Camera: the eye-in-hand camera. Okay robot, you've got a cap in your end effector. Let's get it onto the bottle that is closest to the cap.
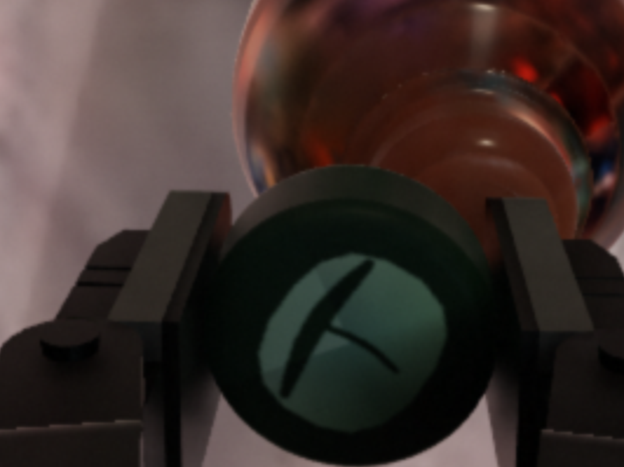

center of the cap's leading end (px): (355, 285)
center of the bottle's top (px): (474, 235)
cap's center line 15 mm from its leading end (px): (353, 343)
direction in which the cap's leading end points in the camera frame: [0.01, -0.20, 0.98]
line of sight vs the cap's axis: 23°
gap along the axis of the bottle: 7.2 mm
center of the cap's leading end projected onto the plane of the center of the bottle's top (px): (356, 258)
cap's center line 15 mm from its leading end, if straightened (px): (354, 352)

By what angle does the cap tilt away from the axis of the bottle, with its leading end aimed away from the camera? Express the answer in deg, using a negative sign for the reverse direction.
+4

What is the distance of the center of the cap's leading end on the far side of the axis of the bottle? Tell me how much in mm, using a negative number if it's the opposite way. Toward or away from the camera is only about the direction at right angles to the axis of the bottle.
+1.8

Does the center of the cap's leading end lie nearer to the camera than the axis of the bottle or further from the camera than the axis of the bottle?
further

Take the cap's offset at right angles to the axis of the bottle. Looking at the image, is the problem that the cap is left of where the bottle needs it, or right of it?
It's left of it.

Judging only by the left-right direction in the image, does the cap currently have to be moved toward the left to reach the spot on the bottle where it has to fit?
No
